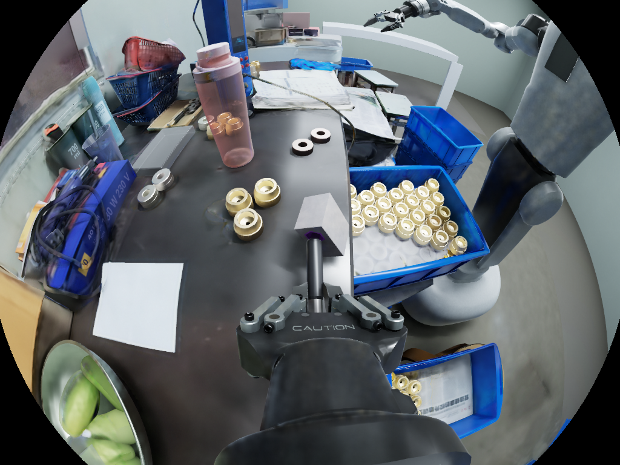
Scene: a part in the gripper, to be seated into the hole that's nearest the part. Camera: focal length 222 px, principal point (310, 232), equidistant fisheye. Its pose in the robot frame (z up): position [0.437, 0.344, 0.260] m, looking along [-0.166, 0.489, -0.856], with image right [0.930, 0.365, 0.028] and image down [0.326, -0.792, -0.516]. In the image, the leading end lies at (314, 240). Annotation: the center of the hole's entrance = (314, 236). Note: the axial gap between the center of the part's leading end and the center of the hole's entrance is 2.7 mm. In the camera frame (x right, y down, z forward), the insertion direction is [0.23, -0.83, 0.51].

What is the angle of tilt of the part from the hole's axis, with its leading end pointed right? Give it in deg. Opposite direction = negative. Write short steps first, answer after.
Leading end at (314, 240)
50 mm back along its center line: (315, 284)
If it were straight, that would be at (303, 282)
The difference has a component of 12.4 px right
At about 0.99 px/mm, that's 12.4 / 0.99 = 12.5 mm
Its back end leans asin(12.5 / 50) = 14° that way, so its leading end points left
=> -14
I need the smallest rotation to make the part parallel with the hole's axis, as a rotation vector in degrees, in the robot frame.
[-5, -1, -14]
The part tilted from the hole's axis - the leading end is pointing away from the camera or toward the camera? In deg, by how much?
toward, 4 deg
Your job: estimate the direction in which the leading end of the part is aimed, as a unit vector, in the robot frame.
[-0.38, 0.92, 0.09]
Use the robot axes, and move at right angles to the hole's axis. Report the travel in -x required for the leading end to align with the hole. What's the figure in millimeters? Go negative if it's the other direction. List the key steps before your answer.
Move right ≈ -0.3 mm, along [0.99, 0.14, -0.08]
Move away from the camera ≈ -2.3 mm, along [-0.08, -0.01, -1.00]
x: -0.3 × 0.99 + -2.3 × -0.08 = -0.1 mm
=> +0.1
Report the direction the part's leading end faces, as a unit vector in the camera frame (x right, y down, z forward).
[-0.01, -0.90, 0.44]
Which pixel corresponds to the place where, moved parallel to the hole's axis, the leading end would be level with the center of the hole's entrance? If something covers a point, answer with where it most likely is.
(314, 237)
